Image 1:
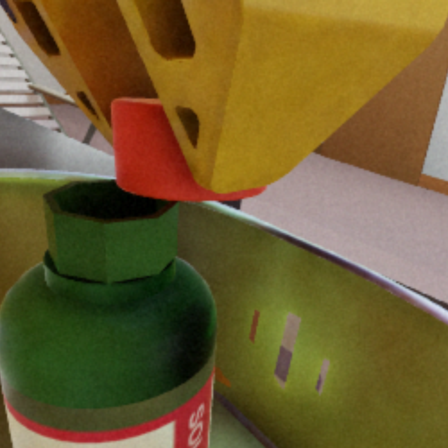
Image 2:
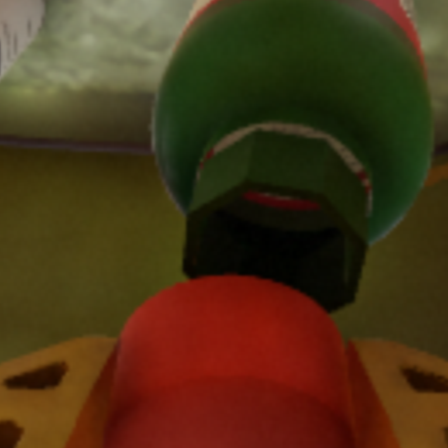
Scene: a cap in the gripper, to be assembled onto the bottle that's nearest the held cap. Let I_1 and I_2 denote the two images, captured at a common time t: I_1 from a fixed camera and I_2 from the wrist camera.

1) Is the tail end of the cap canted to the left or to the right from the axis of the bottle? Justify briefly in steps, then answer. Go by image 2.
Leading end at [230, 357]
10 mm back along its center line: [229, 430]
If it were straight, that would be at [218, 428]
The difference has a component of 11.3 px to the right
At about 9.14 px/mm, that's 11.3 / 9.14 = 1.2 mm
Its tail end leans asin(1.2 / 10) = 7° that way, so its leading end points to the left
Answer: Right
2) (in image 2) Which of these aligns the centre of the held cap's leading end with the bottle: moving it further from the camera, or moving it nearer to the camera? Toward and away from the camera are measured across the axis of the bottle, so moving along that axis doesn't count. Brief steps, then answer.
Image 2: leading end at [230, 357], bottle at [271, 259]
Image 1: leading end at [194, 185], bottle at [113, 198]
Let g be the gap along the axis, d the offset away from image 2's camera, and s the offset to the right in image 2
s ≈ -2.9 mm
In image 2 it looks 12.1 mm out along the axis: 0.66 g + 0.75 d + 0.02 s = 12.1
In image 1 it looks 2.8 mm out along the axis: 0.94 g + 0.09 d + 0.33 s = 2.8
Solving: g = 2.7 mm, d = 13.9 mm
Answer: Nearer
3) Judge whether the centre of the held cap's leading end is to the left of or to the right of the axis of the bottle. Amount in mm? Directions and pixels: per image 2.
2.9 mm left
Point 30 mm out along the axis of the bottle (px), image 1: [106, 8]
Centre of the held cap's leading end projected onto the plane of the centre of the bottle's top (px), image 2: [233, 340]
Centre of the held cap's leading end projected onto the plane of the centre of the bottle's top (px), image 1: [194, 198]
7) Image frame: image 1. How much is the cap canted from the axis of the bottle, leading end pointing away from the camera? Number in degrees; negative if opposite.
-7
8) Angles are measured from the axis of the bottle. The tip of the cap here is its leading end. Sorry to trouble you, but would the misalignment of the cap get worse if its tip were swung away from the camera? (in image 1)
No
